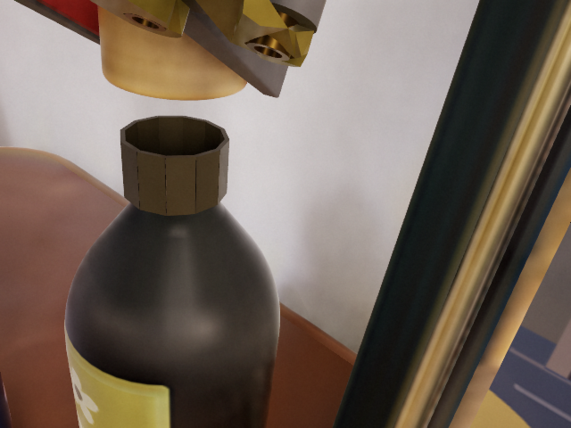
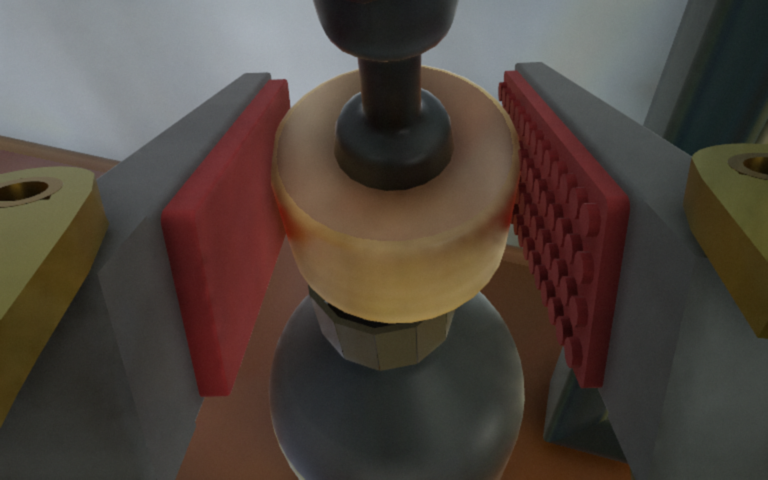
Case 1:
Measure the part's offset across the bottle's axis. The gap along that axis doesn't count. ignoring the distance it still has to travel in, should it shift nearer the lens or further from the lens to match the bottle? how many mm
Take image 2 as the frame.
further from the lens, 5.2 mm
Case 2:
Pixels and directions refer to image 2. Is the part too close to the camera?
Yes.
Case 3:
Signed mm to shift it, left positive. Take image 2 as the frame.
3.9 mm
